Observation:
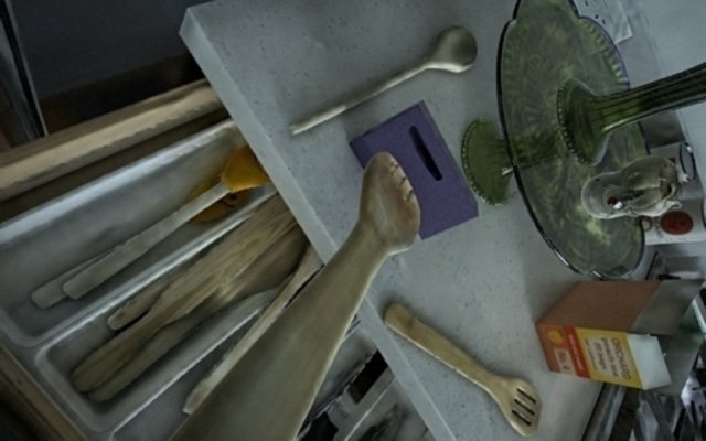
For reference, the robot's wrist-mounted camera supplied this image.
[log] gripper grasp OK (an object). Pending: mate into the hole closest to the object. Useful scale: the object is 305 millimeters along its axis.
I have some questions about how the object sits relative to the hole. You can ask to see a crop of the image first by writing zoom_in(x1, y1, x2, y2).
zoom_in(290, 90, 500, 300)
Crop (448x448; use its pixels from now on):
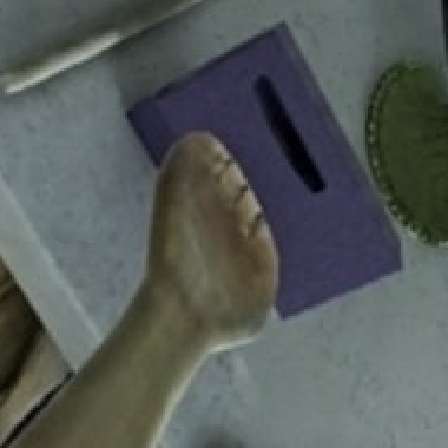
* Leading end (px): (243, 185)
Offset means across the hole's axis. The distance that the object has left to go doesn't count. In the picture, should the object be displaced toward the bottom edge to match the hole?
No
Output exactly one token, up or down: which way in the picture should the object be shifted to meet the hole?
up
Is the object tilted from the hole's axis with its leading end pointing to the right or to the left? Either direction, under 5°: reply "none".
none
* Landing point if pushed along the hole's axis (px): (256, 161)
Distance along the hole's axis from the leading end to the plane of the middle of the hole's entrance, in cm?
Hard to tell when looking along the axis: about 1.20 to 4.30 cm. A side view would help.
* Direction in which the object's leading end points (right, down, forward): [0.29, -0.36, 0.89]
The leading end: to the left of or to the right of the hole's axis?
Left
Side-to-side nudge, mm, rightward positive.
10.5 mm
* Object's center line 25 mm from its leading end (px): (230, 206)
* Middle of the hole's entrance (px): (287, 137)
